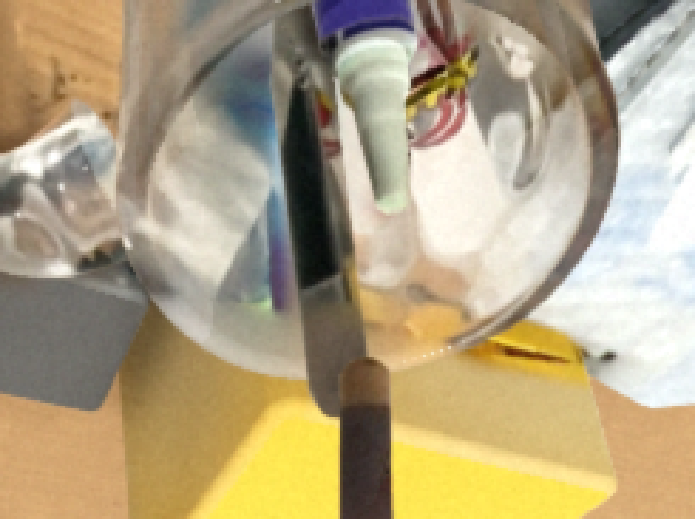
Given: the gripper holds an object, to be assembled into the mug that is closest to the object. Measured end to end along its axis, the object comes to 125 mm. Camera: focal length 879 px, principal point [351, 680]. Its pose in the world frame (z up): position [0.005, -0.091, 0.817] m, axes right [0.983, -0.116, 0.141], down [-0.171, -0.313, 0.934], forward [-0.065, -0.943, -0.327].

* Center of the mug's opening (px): [372, 226]
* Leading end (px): [365, 368]
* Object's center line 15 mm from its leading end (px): [365, 450]
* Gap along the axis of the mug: 13.3 mm
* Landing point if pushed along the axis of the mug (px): [353, 301]
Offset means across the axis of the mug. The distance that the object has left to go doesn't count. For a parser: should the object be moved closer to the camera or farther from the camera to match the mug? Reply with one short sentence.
It should be moved closer to the camera.
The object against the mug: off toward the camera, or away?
away
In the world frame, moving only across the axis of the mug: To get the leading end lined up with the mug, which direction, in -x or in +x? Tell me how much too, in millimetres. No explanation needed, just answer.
4.5 mm +x
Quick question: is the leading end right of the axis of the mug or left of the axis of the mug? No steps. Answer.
Left
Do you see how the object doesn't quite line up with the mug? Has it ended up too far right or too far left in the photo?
It's ended up too far left.
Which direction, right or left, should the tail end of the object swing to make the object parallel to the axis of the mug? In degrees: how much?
8° right
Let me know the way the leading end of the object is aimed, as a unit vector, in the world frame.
[0.14, -0.02, -0.99]
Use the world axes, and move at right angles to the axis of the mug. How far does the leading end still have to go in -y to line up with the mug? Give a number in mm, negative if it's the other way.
-14.1
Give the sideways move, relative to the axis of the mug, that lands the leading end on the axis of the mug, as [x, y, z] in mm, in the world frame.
[4.5, 14.1, 0.0]
